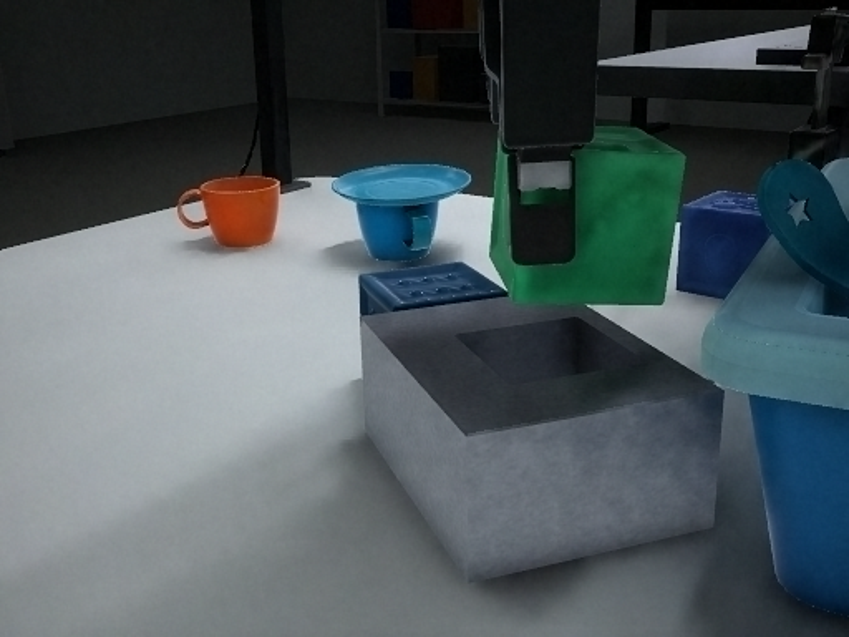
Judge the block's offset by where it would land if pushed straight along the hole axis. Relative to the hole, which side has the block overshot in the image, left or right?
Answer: Right
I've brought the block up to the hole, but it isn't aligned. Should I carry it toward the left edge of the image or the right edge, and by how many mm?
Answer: The left edge, 8.6 mm
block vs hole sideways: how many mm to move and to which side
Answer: 8.6 mm, left
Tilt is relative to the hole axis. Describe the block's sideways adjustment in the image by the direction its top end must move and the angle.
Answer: Left, 4.4°
